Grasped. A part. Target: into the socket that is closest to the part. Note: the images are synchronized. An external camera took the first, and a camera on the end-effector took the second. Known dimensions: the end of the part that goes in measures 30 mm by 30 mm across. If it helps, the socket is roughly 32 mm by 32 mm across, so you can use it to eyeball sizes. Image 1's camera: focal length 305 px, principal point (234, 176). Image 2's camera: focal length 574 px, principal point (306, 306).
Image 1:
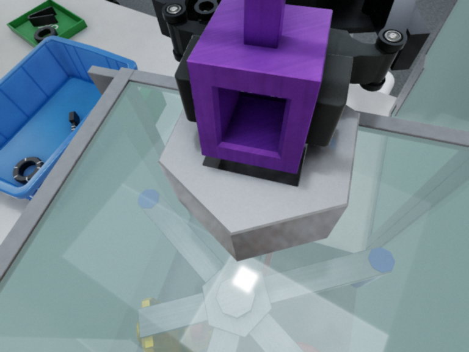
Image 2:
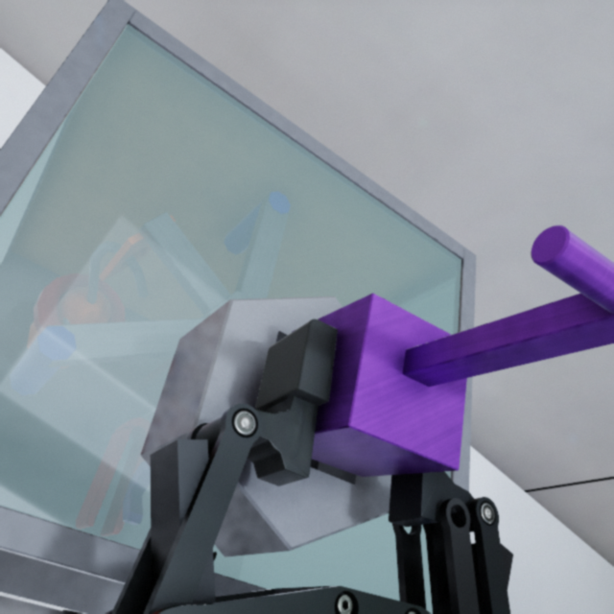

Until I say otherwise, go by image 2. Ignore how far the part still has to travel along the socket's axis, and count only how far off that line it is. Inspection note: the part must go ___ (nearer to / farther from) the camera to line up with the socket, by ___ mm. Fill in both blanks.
Nearer to, 0.8 mm

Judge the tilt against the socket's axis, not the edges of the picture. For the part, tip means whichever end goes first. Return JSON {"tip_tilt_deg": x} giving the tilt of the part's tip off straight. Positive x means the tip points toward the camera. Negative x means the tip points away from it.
{"tip_tilt_deg": -5}

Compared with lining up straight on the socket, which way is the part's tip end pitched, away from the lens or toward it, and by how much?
Away from the lens, 5°

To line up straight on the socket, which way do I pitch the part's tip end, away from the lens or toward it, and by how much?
Toward the lens, 5°

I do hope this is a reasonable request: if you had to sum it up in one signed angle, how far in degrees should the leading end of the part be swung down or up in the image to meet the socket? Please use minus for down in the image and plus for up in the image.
-4°

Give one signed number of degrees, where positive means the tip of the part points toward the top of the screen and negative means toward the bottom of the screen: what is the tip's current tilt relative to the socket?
4

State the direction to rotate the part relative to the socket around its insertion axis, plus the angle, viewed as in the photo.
clockwise, 2°
